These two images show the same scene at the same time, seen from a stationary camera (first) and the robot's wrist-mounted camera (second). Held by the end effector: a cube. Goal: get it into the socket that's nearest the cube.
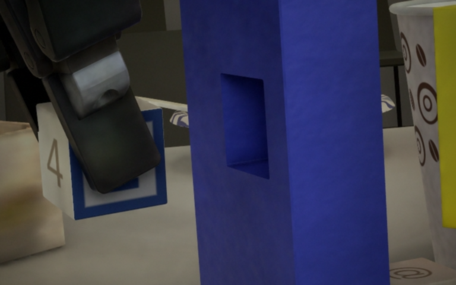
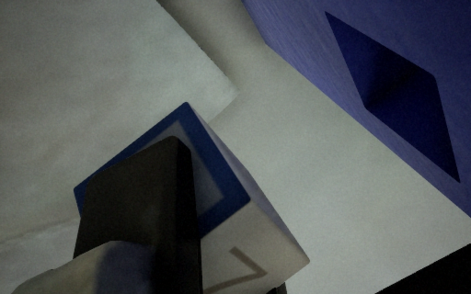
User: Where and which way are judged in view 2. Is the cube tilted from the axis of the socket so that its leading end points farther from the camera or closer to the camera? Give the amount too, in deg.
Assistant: closer, 1.2 degrees

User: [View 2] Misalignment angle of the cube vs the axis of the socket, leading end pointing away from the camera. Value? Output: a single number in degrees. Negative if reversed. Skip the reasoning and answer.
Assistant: -1.2

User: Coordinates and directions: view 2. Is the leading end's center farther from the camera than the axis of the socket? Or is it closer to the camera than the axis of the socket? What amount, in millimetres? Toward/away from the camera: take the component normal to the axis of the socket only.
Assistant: farther, 0.4 mm

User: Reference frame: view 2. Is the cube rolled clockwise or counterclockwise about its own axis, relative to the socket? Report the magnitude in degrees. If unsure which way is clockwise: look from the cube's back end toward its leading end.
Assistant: clockwise, 4.8 degrees

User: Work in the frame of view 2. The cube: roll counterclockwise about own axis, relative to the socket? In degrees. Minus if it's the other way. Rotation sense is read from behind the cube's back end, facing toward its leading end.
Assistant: -4.8

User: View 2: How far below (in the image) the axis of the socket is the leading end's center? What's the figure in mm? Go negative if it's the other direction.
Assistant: -3.5

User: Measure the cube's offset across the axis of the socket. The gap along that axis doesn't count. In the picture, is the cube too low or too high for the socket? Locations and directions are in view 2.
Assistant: It's too high in the picture.
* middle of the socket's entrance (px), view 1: (244,124)
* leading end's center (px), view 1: (146,146)
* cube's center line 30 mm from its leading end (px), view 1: (54,160)
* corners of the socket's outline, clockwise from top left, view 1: (220,72), (263,79), (269,180), (226,166)
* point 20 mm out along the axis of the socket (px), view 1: (187,132)
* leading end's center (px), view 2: (249,181)
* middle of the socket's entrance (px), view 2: (391,96)
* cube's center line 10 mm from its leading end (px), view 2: (211,210)
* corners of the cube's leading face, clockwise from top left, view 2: (186,98), (248,170), (312,262), (252,199)
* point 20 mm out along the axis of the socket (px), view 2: (311,156)
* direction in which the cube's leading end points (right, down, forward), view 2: [0.79, -0.61, -0.04]
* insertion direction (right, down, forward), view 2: [0.80, -0.61, -0.02]
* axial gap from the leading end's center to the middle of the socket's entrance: 33.1 mm
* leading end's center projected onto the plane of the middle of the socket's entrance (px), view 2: (379,82)
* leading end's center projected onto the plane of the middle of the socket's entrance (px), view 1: (242,133)
